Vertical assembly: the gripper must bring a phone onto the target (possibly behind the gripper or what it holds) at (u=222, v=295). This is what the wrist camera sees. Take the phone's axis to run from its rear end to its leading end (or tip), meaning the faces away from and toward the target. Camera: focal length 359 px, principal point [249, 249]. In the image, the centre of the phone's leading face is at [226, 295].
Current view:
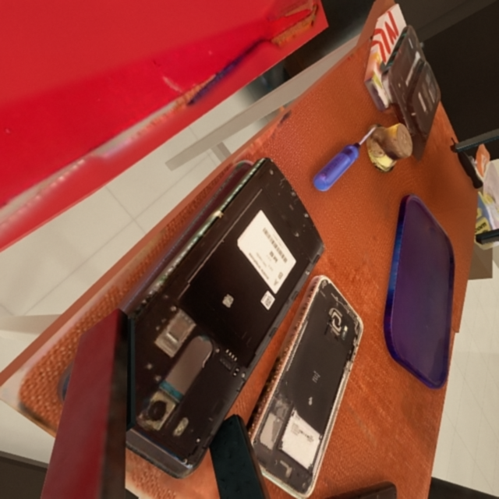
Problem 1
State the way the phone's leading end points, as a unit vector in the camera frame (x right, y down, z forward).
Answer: [-0.67, 0.00, 0.75]
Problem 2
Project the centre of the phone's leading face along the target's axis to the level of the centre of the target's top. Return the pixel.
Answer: [212, 296]
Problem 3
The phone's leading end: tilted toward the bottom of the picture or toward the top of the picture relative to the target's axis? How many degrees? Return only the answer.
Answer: Up, 8°
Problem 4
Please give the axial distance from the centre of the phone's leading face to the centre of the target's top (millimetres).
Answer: 12.6 mm
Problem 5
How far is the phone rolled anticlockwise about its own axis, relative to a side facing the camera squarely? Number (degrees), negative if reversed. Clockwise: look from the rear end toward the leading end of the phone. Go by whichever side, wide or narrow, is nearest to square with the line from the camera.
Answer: -33
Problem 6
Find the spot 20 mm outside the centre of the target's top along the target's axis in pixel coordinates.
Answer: [245, 293]
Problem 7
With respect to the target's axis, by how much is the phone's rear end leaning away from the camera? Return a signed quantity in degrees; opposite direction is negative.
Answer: 0
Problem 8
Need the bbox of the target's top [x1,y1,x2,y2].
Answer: [47, 152, 314, 489]
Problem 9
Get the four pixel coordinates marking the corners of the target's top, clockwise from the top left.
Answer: [247, 152], [314, 241], [189, 489], [47, 399]
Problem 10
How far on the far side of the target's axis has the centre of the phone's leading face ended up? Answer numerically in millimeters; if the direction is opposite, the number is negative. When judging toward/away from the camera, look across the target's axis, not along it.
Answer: -7.4
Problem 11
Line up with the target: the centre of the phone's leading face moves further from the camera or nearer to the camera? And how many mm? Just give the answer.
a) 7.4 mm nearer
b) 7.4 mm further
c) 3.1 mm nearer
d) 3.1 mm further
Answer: b
